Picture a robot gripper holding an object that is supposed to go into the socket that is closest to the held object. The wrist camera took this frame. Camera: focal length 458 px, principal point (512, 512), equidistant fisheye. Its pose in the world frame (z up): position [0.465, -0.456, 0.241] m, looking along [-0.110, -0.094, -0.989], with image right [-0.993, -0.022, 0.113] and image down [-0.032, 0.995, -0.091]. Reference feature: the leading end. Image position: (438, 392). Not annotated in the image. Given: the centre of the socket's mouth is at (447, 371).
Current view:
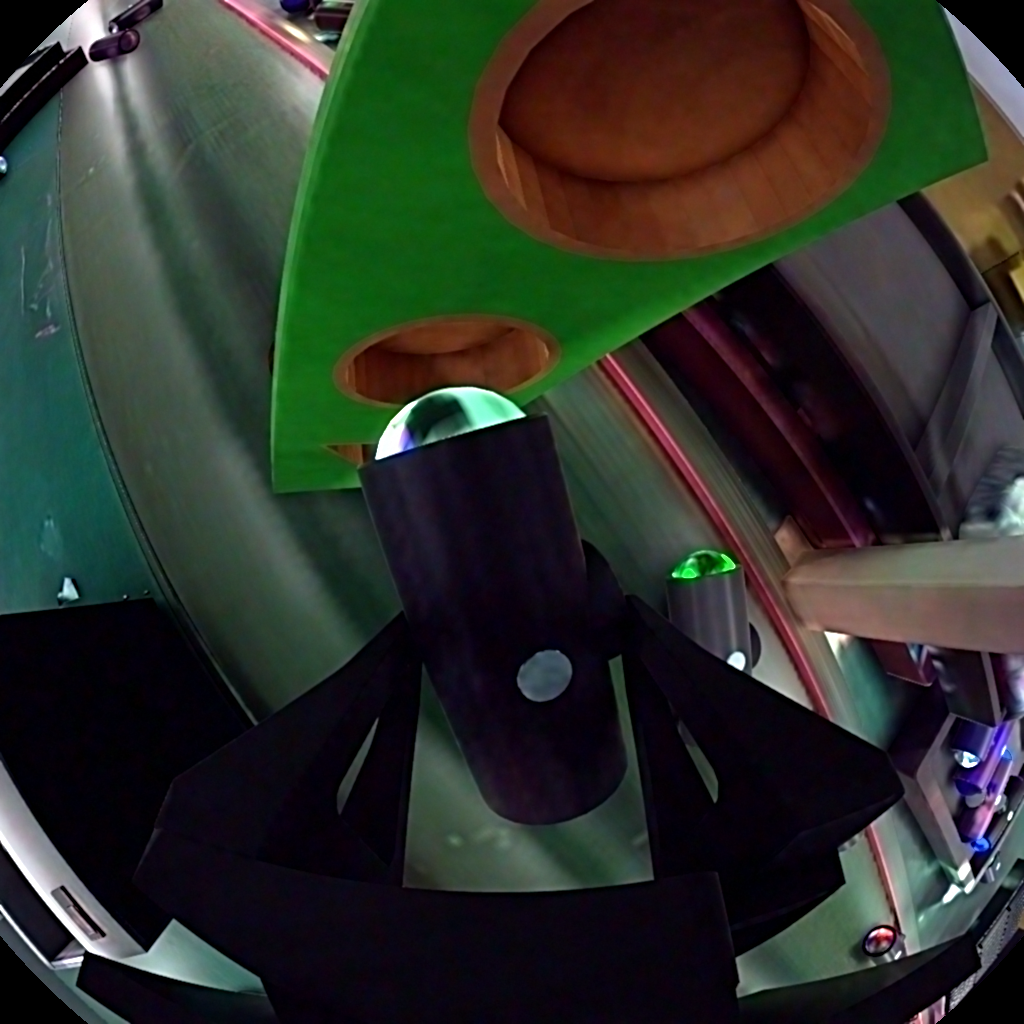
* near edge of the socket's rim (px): (444, 322)
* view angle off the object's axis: 84°
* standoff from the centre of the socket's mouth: 4.8 mm
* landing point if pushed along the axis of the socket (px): (436, 372)
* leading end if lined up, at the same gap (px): (449, 390)

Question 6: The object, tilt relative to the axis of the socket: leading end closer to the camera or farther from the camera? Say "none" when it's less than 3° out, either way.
closer

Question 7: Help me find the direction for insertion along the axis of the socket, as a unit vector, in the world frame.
[0.16, -0.99, 0.00]

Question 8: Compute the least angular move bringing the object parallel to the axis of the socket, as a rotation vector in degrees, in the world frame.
[14, 2, -9]

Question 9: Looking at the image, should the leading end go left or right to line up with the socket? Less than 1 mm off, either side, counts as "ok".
right

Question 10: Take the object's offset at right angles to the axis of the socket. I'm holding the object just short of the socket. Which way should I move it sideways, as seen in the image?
Right.

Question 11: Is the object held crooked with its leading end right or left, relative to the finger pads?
left

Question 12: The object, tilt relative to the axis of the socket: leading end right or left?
left

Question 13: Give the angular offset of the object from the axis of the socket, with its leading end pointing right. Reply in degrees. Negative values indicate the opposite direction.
-9
